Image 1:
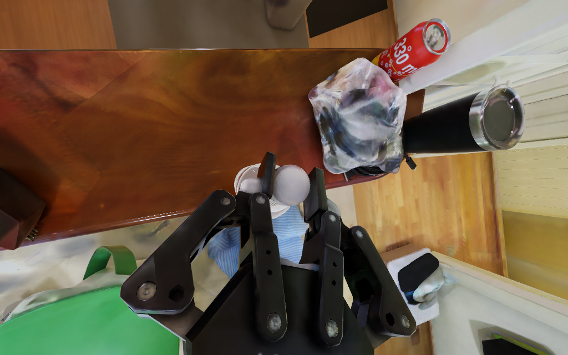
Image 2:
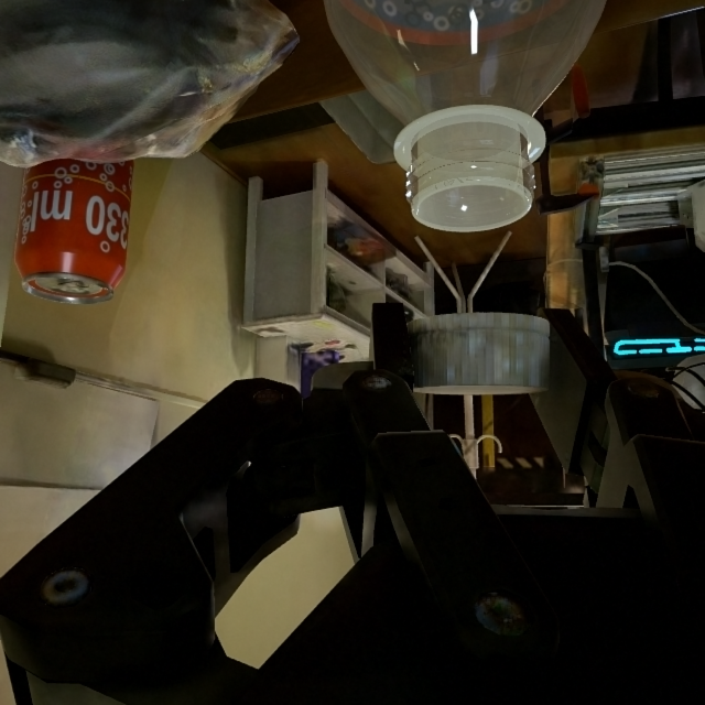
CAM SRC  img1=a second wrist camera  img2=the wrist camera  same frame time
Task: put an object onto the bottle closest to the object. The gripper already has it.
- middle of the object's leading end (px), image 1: (285, 185)
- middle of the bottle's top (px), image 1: (277, 196)
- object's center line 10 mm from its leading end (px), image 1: (289, 185)
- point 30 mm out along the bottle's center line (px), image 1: (287, 201)
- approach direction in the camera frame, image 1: [-0.26, -0.02, 0.97]
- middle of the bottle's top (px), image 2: (470, 209)
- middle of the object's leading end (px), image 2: (476, 323)
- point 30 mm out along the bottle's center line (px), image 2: (475, 348)
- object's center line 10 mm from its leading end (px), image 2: (477, 369)
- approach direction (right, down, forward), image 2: [0.01, -0.97, 0.22]
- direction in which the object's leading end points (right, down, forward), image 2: [0.01, -0.99, 0.12]
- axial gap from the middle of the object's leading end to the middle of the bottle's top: 22.1 mm
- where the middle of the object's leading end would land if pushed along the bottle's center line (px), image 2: (473, 228)
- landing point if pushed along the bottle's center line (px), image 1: (278, 184)
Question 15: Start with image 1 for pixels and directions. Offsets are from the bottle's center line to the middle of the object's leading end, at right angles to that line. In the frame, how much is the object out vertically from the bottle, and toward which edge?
10.6 mm, toward the top edge
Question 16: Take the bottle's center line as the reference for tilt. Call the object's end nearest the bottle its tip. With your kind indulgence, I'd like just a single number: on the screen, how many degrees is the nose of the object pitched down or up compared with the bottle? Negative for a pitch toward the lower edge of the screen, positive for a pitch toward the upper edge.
-6°
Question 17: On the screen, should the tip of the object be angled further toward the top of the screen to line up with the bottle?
Yes
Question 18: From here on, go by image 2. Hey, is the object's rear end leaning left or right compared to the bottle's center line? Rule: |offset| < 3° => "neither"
neither
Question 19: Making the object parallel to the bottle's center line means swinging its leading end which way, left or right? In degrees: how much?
1° left
